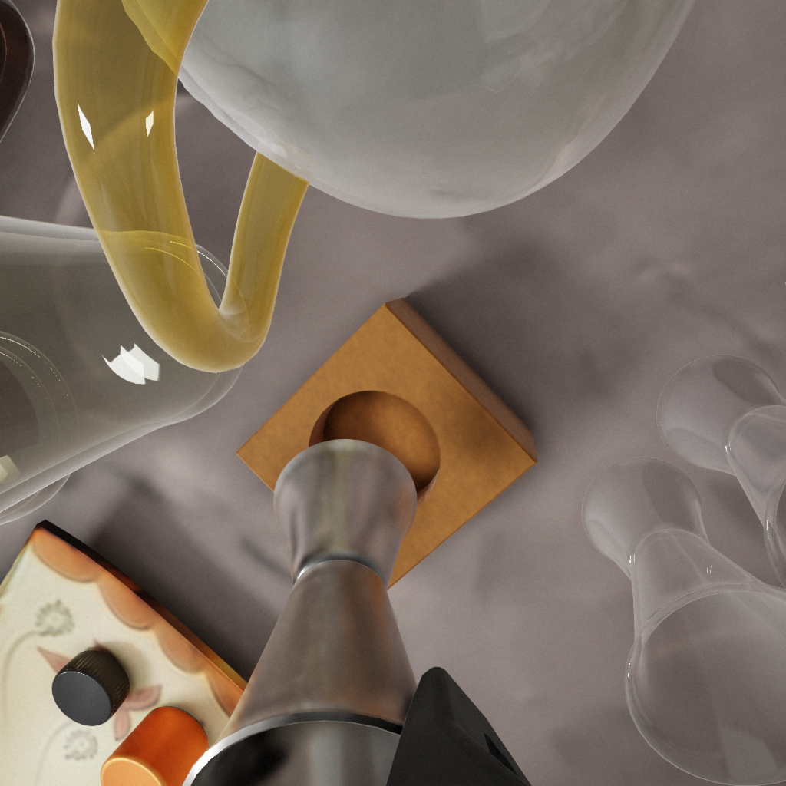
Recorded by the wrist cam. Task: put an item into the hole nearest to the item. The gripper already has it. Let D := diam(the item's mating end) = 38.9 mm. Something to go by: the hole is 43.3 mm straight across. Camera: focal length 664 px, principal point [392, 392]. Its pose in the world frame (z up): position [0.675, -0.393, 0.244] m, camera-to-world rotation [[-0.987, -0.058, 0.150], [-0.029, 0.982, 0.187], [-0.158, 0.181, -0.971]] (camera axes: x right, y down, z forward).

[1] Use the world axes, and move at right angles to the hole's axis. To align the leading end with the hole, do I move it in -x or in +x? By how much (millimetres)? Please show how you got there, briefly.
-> Move right ≈ 0.9 mm, along [-1.00, -0.03, 0.00]
Move down in the image ≈ -3.0 mm, along [-0.03, 1.00, 0.00]
x: 0.9 × -1.0 + -3.0 × -0.03 = -0.8 mm
So: -x, 0.8 mm
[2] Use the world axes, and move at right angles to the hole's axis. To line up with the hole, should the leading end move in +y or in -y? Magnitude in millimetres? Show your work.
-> Move right ≈ 0.9 mm, along [-1.00, -0.03, 0.00]
Move down in the image ≈ -3.0 mm, along [-0.03, 1.00, 0.00]
y: 0.9 × -0.03 + -3.0 × 1.0 = -3.0 mm
So: -y, 3.0 mm
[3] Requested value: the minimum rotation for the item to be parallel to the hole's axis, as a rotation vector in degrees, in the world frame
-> [12, 11, 0]
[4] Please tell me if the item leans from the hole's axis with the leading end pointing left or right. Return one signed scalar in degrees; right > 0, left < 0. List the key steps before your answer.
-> Leading end at [345, 502]
50 mm back along its center line: [337, 634]
If it were straight, that would be at [288, 587]
The difference has a component of 44.9 px right
At about 4.83 px/mm, that's 44.9 / 4.83 = 9.3 mm
Its tail end leans asin(9.3 / 50) = 11° that way, so its leading end points left
So: -11
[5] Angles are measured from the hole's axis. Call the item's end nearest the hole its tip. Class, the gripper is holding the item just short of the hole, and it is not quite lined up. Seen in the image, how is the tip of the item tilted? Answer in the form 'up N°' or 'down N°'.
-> up 12°
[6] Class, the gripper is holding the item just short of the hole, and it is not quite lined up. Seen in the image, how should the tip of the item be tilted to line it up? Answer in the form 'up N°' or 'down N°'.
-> down 12°
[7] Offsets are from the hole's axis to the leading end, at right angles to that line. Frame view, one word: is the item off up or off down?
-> down
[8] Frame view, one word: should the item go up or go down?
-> up
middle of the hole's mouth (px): [373, 456]
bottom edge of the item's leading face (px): [347, 561]
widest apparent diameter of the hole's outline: 134 px
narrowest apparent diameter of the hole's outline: 126 px
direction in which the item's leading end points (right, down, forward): [-0.03, -0.39, 0.92]
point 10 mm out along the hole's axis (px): [367, 465]
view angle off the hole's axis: 19°
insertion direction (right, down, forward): [0.16, -0.18, 0.97]
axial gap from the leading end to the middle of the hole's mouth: 35.1 mm
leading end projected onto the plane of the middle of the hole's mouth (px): [370, 465]
